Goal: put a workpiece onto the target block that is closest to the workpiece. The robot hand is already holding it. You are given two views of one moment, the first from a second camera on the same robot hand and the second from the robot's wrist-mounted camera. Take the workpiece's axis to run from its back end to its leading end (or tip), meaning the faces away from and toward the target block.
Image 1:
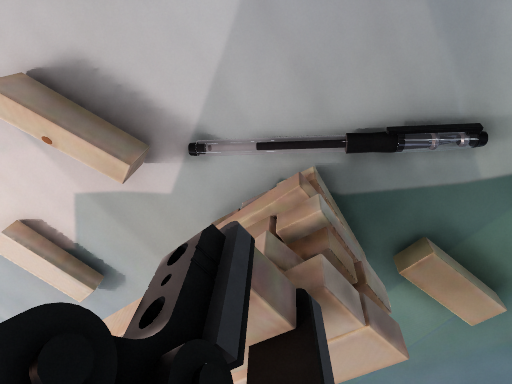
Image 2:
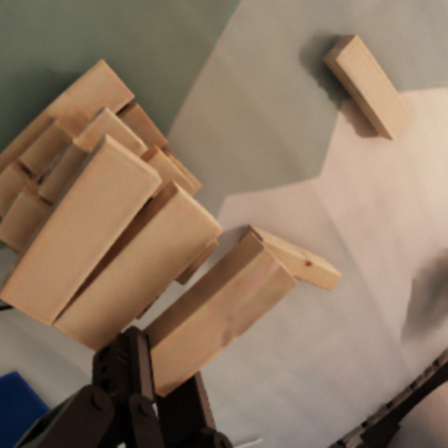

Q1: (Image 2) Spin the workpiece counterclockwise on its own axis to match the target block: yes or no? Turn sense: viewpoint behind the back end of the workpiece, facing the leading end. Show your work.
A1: Across its leading end, its midline runs from x=138, y=363 to x=268, y=248
Matched to the target block, that would run from x=140, y=364 to x=266, y=247
So it's rolled about 2° clockwise
Answer: Yes
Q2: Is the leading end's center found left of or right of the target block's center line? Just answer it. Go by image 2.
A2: Right
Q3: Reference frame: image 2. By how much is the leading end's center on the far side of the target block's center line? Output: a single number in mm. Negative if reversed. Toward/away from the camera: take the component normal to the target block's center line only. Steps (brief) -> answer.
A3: Image 2: leading end at x=200, y=310, target block at x=134, y=281
Image 1: leading end at x=187, y=305, target block at x=259, y=341
Let g be the gap along the axis, d the offset away from image 2's camera, and s the offset to the right in image 2
s ≈ 21.5 mm
In image 2 it looks 17.4 mm out along the axis: 0.52 g + 0.84 d - 0.12 s = 17.4
In image 1 it looks -8.1 mm out along the axis: 0.86 g - 0.5 d + 0.12 s = -8.1
Solving: g = 1.0 mm, d = 23.1 mm
Answer: 23.1
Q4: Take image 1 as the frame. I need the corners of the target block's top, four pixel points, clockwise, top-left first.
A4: x=170, y=353, x=325, y=283, x=368, y=327, x=213, y=381
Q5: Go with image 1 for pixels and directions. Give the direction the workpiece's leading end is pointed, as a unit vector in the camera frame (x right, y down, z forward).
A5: [0.10, -0.52, 0.85]
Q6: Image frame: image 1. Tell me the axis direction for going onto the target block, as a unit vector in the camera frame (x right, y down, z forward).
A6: [0.11, -0.53, 0.84]
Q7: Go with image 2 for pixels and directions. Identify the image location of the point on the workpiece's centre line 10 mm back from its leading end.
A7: x=206, y=325
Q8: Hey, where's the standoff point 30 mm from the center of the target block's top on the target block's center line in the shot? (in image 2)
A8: x=143, y=329
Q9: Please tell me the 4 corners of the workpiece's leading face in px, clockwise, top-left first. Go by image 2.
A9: x=117, y=351, x=250, y=230, x=284, y=265, x=158, y=375
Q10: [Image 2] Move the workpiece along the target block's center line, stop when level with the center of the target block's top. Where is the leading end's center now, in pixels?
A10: x=200, y=309
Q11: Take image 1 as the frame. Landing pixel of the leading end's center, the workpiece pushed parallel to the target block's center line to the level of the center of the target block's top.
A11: x=188, y=303
